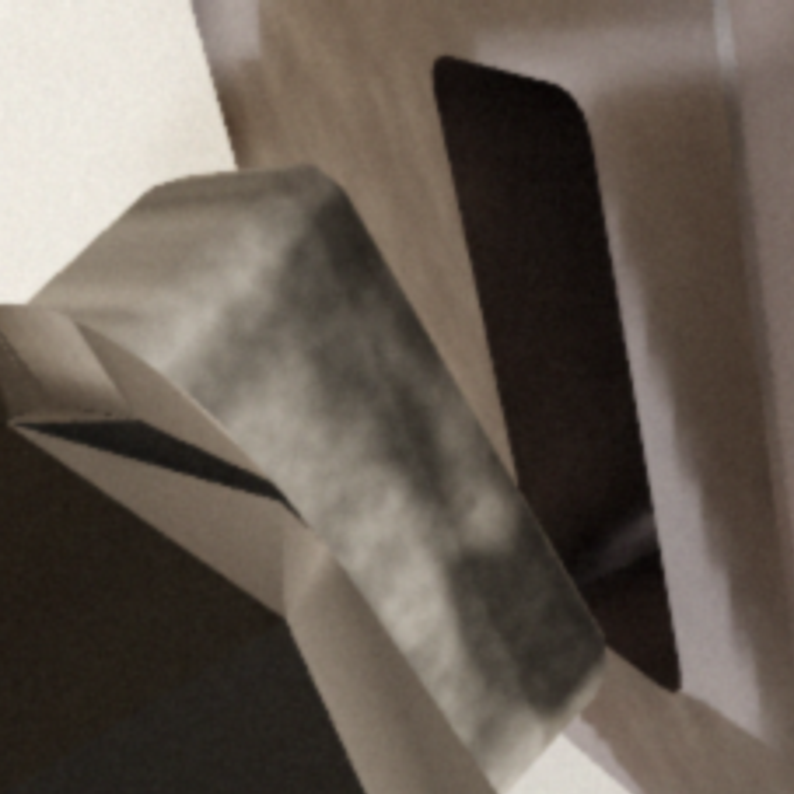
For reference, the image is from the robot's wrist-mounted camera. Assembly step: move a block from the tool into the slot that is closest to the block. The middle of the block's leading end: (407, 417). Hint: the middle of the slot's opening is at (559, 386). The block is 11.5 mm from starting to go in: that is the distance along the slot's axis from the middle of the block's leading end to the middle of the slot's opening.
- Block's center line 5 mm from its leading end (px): (362, 462)
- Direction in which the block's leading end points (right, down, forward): [0.69, -0.69, 0.22]
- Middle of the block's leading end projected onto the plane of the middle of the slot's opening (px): (546, 353)
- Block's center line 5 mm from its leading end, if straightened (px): (346, 445)
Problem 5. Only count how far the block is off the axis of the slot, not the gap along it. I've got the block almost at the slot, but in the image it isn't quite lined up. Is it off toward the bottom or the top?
top
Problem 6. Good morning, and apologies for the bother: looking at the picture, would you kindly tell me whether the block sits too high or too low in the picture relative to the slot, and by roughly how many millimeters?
Too high, by 2.6 mm
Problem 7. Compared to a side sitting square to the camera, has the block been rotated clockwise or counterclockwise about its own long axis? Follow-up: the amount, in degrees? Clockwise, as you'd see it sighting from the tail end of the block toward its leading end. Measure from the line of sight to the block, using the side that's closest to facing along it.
Clockwise, 30°
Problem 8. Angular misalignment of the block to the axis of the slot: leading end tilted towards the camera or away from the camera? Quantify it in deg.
Away, 9°
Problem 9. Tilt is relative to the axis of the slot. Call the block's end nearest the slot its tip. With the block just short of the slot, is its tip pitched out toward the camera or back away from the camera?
Back away from the camera
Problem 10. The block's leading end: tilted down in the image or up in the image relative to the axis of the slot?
Up
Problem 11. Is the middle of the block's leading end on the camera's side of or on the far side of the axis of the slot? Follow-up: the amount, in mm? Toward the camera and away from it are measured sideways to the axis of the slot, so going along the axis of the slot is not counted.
Camera's side, 0.3 mm
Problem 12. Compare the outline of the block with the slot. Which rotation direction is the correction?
Clockwise
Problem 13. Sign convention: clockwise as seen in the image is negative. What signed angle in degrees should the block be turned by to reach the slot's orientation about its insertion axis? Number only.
-7
